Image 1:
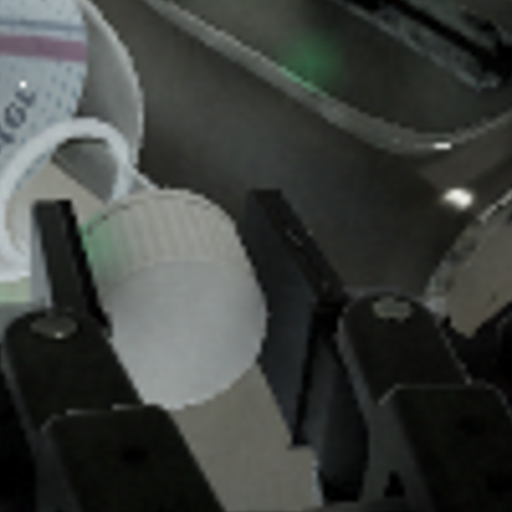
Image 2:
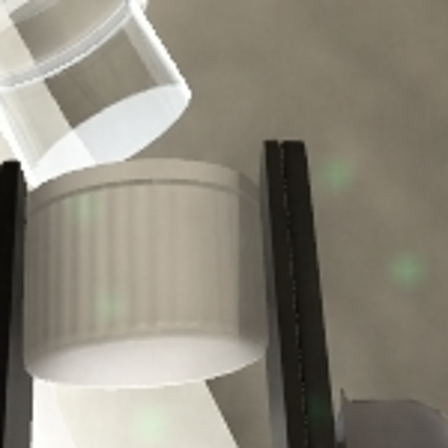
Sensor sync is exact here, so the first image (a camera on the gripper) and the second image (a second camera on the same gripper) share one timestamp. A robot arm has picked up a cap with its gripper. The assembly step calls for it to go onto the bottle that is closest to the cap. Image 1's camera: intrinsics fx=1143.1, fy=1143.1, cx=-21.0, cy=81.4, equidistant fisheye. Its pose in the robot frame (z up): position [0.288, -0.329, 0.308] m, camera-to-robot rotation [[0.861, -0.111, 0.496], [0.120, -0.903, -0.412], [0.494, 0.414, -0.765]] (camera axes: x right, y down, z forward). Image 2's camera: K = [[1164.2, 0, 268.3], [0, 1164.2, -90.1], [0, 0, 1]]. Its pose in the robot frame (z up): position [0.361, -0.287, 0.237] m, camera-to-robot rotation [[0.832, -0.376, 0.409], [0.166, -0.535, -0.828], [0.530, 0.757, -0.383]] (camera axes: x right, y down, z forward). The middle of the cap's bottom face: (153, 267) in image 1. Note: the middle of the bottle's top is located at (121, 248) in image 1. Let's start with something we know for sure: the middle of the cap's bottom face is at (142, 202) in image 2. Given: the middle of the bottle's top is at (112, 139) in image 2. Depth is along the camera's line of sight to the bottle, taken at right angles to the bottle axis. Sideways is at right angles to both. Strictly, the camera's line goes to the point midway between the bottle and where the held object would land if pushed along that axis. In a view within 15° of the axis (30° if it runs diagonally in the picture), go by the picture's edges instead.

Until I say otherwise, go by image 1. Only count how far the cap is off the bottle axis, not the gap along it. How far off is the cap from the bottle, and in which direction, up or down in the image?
1.1 mm up

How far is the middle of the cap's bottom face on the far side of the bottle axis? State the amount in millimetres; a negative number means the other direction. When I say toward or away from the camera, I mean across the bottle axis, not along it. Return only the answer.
-2.8

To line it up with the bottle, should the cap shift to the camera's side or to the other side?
the other side

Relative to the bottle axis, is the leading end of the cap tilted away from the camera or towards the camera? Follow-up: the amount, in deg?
21.8° away
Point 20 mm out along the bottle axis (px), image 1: (199, 317)
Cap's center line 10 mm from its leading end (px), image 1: (165, 305)
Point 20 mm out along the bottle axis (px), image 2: (194, 281)
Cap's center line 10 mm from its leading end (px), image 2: (144, 288)
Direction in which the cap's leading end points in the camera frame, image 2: [-0.09, -0.84, 0.54]
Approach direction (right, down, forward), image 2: [-0.53, -0.76, 0.38]
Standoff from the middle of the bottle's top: 9.5 mm
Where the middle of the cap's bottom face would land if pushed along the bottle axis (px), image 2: (103, 135)
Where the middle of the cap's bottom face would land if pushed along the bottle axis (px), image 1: (117, 236)
